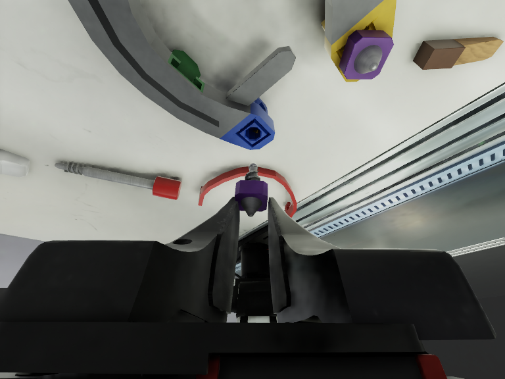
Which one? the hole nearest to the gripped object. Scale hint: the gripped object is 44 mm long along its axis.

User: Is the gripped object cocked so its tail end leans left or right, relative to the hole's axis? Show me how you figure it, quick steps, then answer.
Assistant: Leading end at (253, 165)
30 mm back along its center line: (251, 197)
If it were straight, that would be at (254, 198)
The difference has a component of 3.3 px left
At about 1.49 px/mm, that's 3.3 / 1.49 = 2.2 mm
Its tail end leans asin(2.2 / 30) = 4° that way, so its leading end points right
Answer: Left

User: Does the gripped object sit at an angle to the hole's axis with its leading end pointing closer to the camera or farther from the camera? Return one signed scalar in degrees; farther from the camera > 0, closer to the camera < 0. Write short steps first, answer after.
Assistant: Leading end at (253, 165)
30 mm back along its center line: (251, 197)
If it were straight, that would be at (254, 198)
The difference has a component of 0.4 px closer to the camera
At about 0.84 px/mm, that's 0.4 / 0.84 = 0.5 mm
Its tail end leans asin(0.5 / 30) = 1° that way, so its leading end points farther from the camera
Answer: 1

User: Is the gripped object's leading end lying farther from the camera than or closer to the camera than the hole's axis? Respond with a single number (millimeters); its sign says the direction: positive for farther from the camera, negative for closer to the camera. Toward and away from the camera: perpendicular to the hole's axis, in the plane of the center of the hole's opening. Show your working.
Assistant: Leading end at (253, 165), hole at (253, 134)
Gap along the axis ≈ 25.2 mm
Pushed straight in, it lands at (252, 143)
Its miss has a component of 9.0 px farther from the camera
Scale that way ≈ 0.98 px/mm
Offset = 9.0 / 0.98 = 9.2 mm
Answer: 9.2

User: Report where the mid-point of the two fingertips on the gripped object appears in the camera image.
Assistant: (251, 194)

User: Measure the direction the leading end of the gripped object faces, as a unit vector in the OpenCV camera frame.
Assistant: [0.04, -0.79, 0.61]

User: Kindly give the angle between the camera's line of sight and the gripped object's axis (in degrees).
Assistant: 46°
